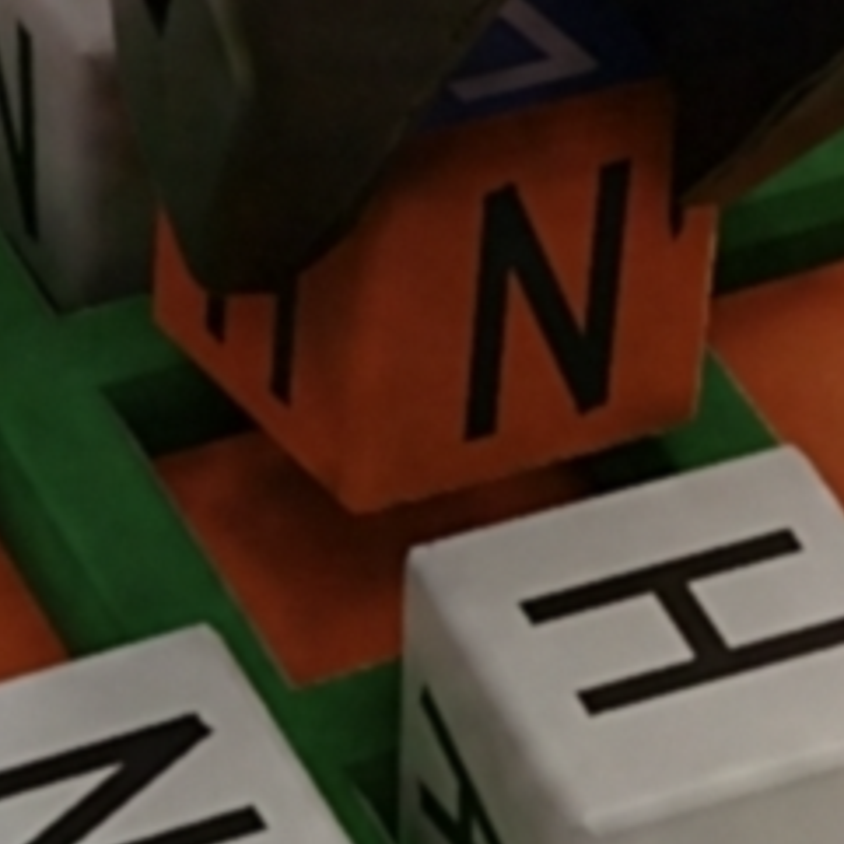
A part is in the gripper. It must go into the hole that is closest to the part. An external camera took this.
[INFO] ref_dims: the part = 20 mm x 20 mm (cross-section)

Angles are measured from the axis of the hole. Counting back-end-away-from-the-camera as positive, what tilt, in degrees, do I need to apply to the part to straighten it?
-9 degrees
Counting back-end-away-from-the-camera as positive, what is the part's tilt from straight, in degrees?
9 degrees
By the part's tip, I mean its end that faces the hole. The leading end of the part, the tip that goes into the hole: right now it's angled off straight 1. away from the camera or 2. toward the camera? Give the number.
2
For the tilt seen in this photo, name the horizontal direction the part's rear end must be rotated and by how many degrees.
Left, 3°
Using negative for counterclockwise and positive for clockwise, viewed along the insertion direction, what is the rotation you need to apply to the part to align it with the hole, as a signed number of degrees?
+6°
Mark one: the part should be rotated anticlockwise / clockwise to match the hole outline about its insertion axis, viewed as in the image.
clockwise
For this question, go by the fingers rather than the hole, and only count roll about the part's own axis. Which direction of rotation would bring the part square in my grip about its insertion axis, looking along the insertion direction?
Clockwise
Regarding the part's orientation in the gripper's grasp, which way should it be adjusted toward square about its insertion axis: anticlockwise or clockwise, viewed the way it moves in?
Clockwise
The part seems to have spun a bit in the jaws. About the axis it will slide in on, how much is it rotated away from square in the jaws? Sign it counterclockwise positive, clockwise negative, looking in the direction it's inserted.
13°
